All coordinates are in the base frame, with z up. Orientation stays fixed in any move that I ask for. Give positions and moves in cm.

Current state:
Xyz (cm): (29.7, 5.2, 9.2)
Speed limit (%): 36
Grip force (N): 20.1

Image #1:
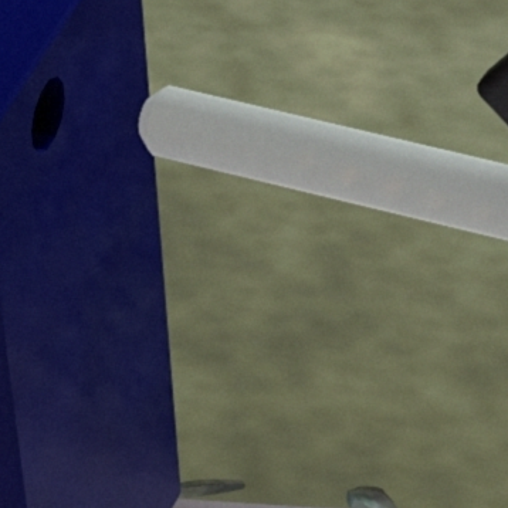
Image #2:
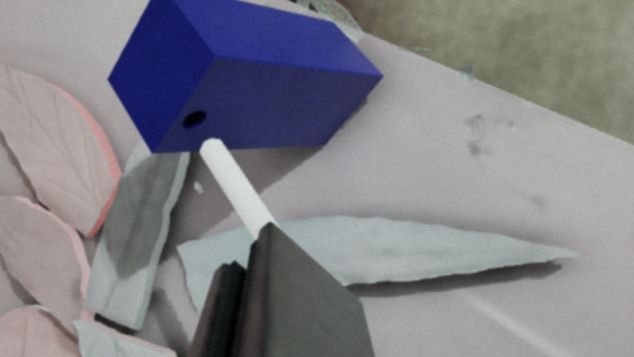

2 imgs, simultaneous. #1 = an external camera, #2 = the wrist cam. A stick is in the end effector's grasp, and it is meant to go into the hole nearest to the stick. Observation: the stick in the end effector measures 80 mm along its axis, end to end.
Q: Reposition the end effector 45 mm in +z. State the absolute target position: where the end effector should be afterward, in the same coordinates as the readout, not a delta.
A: (29.7, 5.2, 13.7)
